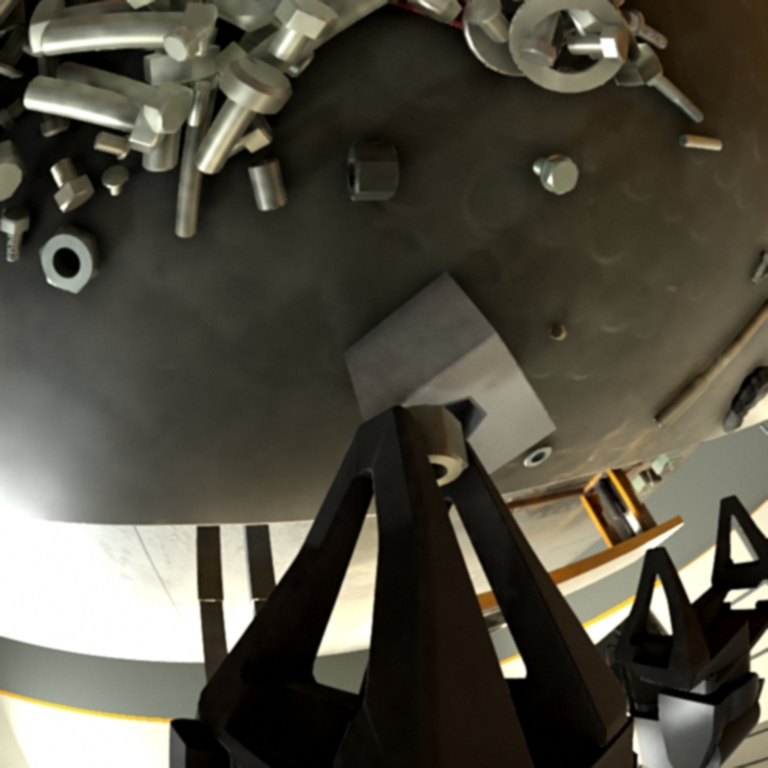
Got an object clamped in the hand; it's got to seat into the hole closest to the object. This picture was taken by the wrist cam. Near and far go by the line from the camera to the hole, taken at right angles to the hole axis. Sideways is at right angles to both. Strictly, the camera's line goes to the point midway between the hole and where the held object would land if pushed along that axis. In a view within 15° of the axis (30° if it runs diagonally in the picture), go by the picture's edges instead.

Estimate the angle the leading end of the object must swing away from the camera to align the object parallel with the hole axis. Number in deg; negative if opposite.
1
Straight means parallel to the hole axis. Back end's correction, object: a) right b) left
a
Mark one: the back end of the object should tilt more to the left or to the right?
right
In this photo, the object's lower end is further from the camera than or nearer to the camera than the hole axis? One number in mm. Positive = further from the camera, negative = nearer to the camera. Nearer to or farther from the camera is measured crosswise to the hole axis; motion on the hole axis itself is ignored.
-15.7
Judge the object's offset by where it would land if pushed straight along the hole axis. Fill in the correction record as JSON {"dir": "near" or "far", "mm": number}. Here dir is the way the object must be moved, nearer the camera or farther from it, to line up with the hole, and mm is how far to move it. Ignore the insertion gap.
{"dir": "far", "mm": 15.7}
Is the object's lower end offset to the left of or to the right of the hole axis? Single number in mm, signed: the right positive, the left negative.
-6.8
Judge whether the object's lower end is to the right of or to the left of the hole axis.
Left
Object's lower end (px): [420, 424]
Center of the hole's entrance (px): [449, 426]
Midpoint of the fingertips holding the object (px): [415, 432]
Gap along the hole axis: 7.0 mm
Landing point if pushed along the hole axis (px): [411, 404]
